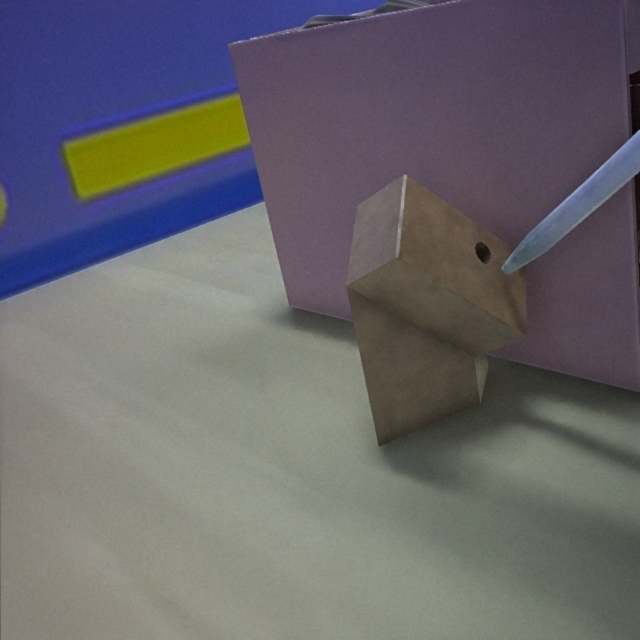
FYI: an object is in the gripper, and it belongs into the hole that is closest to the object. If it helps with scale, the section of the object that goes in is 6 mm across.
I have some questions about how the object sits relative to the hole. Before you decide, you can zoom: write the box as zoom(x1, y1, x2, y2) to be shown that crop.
zoom(450, 180, 630, 360)
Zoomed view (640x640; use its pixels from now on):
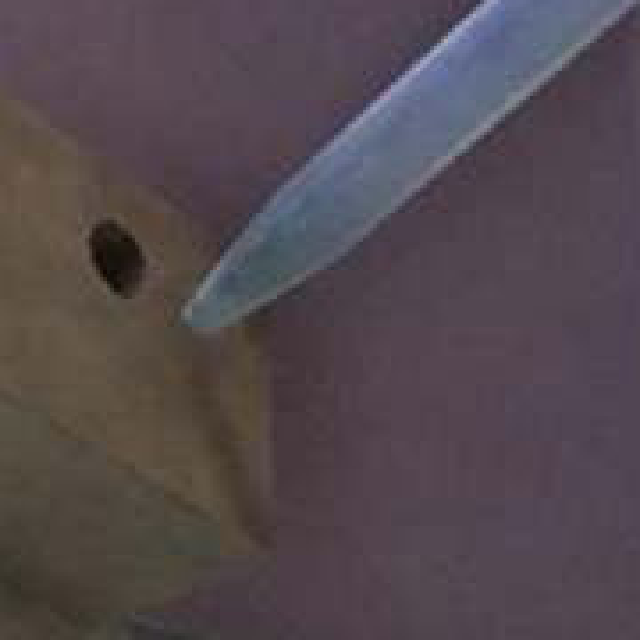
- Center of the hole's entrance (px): (119, 259)
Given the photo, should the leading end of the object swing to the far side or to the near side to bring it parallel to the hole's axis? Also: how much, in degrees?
14° to the near side
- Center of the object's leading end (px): (200, 319)
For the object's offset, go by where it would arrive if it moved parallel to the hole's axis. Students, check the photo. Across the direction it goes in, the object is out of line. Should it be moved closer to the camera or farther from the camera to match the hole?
Closer
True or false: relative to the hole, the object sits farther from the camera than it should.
True
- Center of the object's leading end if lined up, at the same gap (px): (147, 245)
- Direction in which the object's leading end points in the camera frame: [-0.34, 0.44, 0.83]
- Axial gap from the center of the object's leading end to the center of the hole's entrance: 3 mm
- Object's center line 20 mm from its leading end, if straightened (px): (418, 216)
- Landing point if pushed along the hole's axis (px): (171, 332)
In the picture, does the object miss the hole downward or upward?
It misses downward in the picture.
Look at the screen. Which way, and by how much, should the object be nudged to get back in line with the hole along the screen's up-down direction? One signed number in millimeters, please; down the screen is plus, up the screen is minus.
-7 mm
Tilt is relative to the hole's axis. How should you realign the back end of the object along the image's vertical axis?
Tilt it down
